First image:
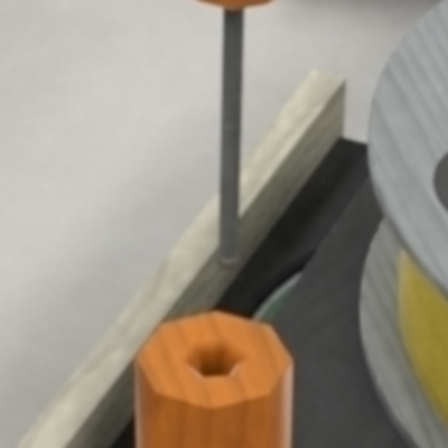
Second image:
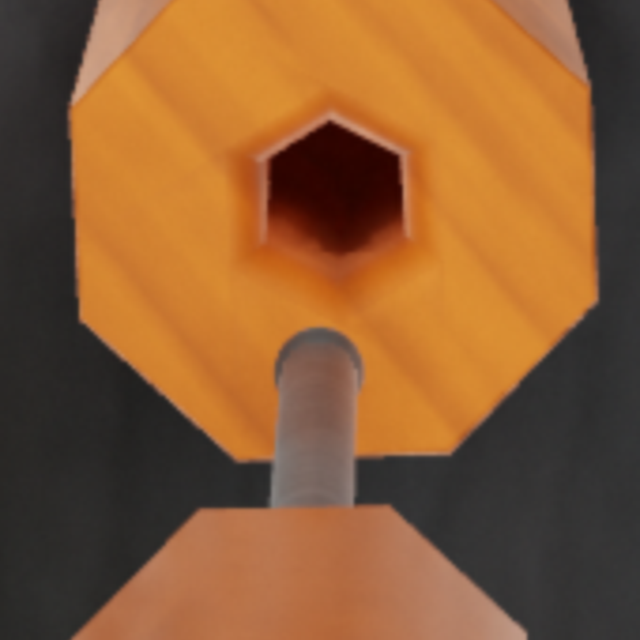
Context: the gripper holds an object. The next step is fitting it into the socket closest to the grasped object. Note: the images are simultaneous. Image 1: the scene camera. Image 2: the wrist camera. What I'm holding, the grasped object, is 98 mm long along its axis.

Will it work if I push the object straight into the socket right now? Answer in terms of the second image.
Not yet. Shift the object 3.5 mm up in the image. Then push it straight in.
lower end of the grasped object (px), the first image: (227, 268)
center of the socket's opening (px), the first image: (213, 358)
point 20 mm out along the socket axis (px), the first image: (214, 250)
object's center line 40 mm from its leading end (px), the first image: (233, 36)
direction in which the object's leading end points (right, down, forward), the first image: [-0.05, 0.81, 0.59]
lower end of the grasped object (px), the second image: (319, 361)
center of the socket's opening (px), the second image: (333, 205)
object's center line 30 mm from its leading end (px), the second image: (308, 563)
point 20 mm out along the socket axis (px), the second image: (333, 304)
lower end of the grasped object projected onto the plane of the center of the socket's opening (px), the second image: (320, 286)
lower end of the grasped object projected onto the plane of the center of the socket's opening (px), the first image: (227, 346)

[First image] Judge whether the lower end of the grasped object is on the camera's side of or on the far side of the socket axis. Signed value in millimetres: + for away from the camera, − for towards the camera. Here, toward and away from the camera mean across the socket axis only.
2.9

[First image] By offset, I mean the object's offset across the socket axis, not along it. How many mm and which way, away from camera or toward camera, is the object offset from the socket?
2.9 mm away from the camera.

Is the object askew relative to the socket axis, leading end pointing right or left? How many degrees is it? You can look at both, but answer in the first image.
left, 0.7°
